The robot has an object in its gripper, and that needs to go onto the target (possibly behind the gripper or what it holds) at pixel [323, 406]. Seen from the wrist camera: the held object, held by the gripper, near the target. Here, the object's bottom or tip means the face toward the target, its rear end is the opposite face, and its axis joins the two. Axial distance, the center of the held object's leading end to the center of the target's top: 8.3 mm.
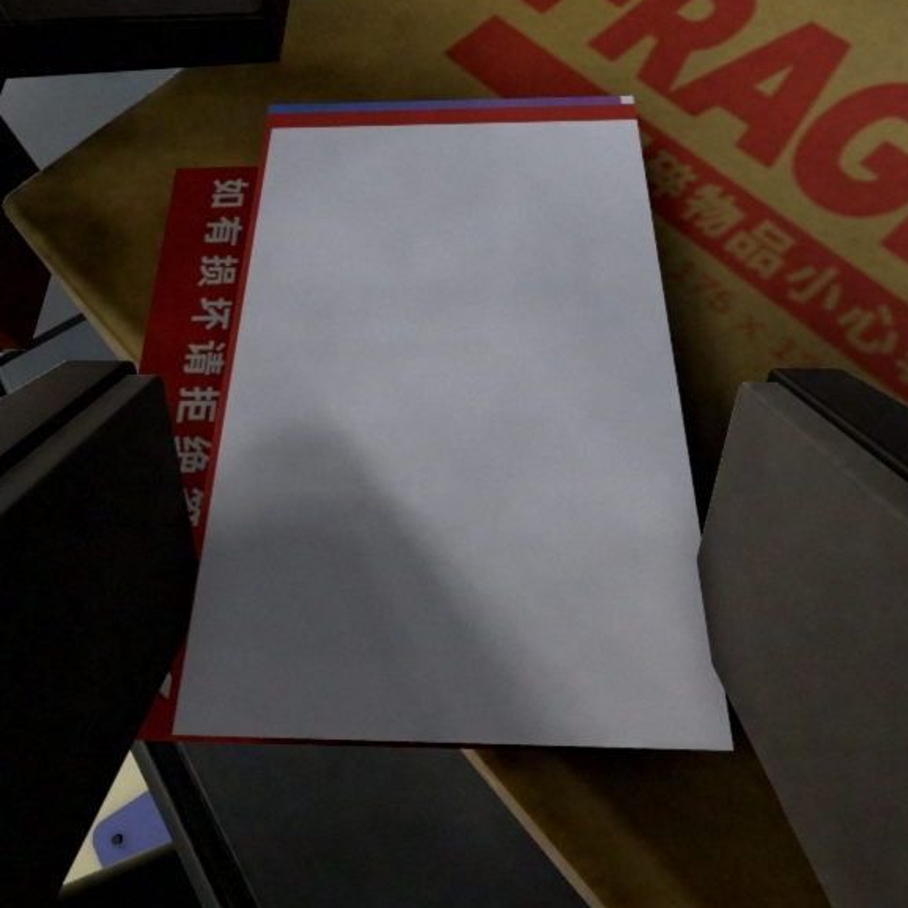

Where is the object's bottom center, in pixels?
[445, 350]
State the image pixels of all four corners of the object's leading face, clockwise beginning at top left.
[269, 105], [632, 96], [733, 750], [162, 734]
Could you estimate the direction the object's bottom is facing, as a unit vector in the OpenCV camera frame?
[0.05, 0.40, 0.91]
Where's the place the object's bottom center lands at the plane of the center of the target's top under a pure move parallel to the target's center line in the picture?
[446, 382]
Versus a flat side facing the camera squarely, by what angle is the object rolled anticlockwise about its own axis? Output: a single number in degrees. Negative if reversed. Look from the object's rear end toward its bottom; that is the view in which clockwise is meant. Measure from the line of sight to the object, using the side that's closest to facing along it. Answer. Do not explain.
-1.1
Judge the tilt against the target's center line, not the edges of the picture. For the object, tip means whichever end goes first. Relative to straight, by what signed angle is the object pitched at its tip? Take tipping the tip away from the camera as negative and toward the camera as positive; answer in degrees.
+3.6°
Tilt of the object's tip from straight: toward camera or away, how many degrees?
Toward, 3.6°
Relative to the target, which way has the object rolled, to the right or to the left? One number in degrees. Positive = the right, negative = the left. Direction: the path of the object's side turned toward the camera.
-0.2
